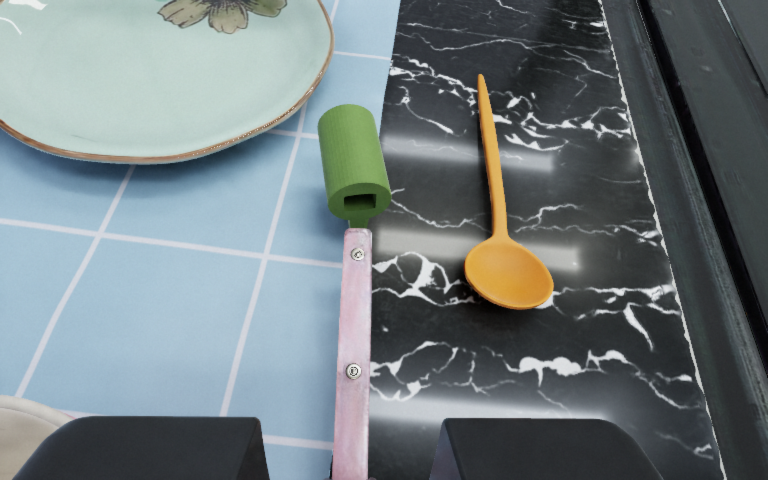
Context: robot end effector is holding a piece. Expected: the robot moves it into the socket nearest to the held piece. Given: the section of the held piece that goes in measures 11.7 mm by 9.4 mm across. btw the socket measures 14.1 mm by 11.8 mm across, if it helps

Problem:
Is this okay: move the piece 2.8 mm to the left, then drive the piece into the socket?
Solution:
No. That move goes the wrong way. Swing the piece's tail end 10.1° to the right and 2.4° toward the viewer, pivoting on its leading end. Move the piece 2.8 mm to the right. Then guide it straight in.
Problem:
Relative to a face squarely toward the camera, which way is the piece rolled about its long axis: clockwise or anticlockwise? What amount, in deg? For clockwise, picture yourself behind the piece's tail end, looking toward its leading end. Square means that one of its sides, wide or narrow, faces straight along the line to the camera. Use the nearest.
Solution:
anticlockwise, 0.2°
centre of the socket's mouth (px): (360, 202)
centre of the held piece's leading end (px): (358, 232)
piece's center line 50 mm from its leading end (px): (354, 352)
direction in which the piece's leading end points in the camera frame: [0.00, -0.88, 0.47]
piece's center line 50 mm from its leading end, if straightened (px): (378, 348)
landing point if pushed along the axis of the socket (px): (353, 203)
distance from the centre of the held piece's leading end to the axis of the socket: 2.9 mm
